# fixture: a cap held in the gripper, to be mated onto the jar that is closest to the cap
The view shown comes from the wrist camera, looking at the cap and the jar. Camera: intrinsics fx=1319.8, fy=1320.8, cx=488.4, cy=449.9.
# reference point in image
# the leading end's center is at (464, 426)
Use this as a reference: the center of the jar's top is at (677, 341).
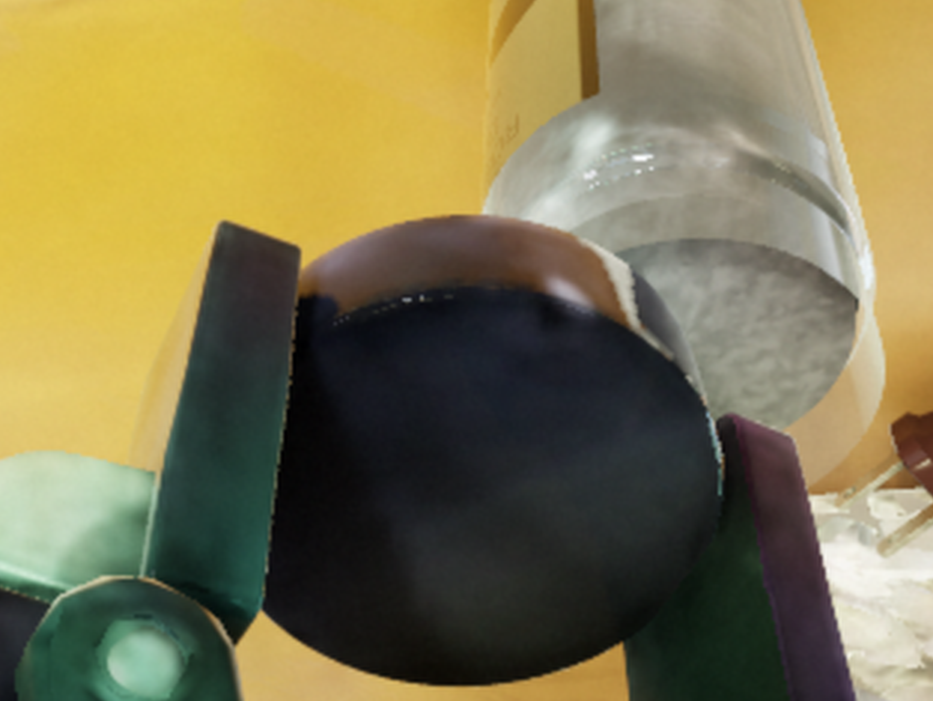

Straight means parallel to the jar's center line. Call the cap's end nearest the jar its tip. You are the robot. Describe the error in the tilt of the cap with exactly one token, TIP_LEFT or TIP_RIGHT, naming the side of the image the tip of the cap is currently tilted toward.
TIP_LEFT

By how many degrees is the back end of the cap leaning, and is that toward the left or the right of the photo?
5°, toward the right.

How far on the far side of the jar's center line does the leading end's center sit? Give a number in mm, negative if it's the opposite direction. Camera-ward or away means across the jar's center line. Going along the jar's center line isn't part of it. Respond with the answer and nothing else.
-4.6

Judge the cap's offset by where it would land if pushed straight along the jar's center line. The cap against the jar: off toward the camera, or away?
toward the camera

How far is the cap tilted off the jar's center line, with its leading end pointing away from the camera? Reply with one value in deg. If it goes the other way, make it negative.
9

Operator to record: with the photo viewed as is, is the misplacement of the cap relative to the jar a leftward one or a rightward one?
Leftward

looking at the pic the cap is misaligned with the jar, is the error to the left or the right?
to the left
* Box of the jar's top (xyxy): [502, 195, 859, 461]
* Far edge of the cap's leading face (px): (483, 597)
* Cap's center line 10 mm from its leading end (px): (468, 493)
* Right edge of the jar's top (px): (857, 334)
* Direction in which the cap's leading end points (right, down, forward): [-0.05, -0.60, 0.80]
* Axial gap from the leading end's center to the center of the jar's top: 16.1 mm
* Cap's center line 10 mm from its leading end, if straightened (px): (460, 506)
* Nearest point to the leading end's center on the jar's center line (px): (689, 453)
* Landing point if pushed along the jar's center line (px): (470, 315)
